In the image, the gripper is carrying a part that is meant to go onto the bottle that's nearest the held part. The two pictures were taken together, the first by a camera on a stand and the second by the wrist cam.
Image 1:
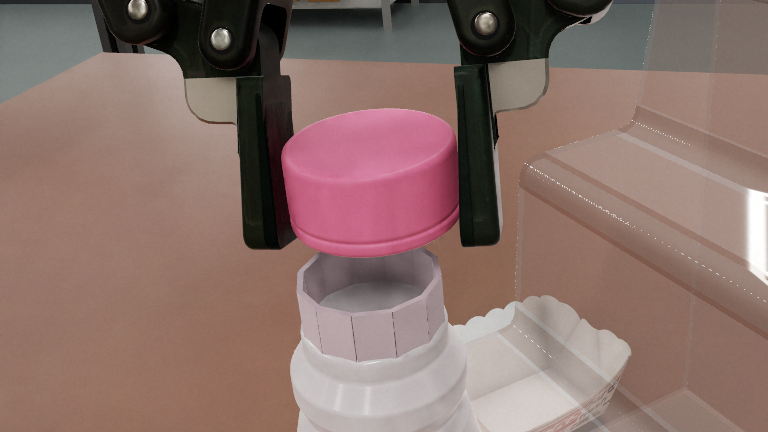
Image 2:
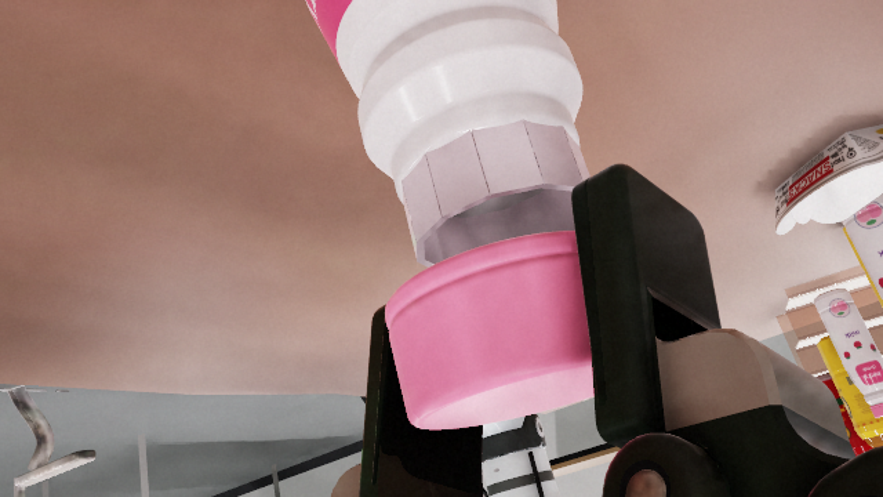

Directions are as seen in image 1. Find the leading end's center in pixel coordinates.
x=377, y=215

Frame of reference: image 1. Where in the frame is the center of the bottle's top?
x=368, y=273

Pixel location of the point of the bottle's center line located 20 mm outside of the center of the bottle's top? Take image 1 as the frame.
x=359, y=196

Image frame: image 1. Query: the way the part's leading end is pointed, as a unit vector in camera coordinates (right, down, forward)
[0.11, 0.88, 0.47]

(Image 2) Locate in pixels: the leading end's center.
x=502, y=283

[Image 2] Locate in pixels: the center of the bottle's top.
x=506, y=233

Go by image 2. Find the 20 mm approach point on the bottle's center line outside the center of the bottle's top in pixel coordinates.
x=538, y=339

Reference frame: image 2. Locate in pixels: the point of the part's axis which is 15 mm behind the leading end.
x=527, y=372

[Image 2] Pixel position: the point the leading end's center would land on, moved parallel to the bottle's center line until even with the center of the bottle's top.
x=485, y=222

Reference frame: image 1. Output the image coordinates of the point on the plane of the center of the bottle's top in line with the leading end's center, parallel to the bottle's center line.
x=381, y=256

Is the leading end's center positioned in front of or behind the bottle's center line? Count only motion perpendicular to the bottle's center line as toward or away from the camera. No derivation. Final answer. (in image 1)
behind

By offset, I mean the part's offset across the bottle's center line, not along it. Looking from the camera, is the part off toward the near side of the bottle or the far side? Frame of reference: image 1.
Far side

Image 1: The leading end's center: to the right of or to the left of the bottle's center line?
right

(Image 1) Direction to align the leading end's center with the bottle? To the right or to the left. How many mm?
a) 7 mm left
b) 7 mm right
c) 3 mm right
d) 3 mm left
d

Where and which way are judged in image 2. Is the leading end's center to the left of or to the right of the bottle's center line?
left

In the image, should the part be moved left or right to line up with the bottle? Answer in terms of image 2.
Right
